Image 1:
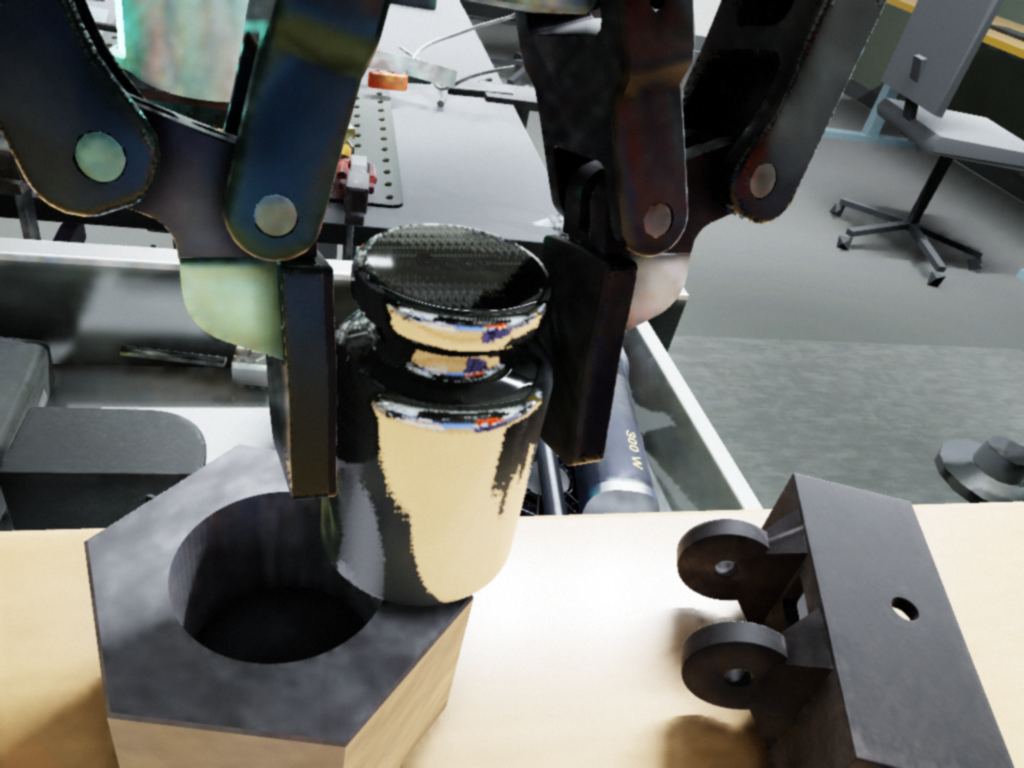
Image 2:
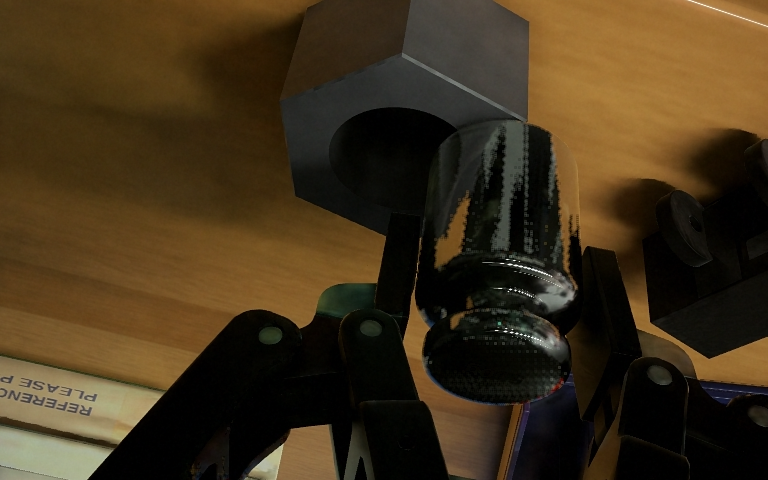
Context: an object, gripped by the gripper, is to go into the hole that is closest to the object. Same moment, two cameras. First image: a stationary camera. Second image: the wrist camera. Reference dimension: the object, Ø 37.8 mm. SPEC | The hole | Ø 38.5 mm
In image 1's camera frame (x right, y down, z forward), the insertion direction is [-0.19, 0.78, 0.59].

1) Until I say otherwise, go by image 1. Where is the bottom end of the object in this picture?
[417, 530]

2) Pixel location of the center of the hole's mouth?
[283, 568]

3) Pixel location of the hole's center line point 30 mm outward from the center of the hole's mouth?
[284, 448]

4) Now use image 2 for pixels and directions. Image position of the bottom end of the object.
[502, 172]

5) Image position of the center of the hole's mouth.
[401, 162]

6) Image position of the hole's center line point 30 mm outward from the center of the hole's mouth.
[387, 252]

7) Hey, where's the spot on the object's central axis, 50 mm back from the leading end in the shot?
[496, 334]

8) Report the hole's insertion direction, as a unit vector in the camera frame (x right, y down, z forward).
[0.12, -0.78, 0.61]

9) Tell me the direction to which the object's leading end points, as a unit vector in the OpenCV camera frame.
[0.12, -0.77, 0.63]

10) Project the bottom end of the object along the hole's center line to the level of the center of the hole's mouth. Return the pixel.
[502, 170]

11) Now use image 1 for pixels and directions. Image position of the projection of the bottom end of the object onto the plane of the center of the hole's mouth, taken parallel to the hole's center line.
[417, 532]

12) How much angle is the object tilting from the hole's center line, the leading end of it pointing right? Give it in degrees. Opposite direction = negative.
0.6

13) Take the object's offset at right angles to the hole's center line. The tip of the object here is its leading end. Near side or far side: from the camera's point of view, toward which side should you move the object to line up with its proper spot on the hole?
Near side

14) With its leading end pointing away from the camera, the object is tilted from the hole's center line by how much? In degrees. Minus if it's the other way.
-1.5

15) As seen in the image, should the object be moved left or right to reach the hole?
Left
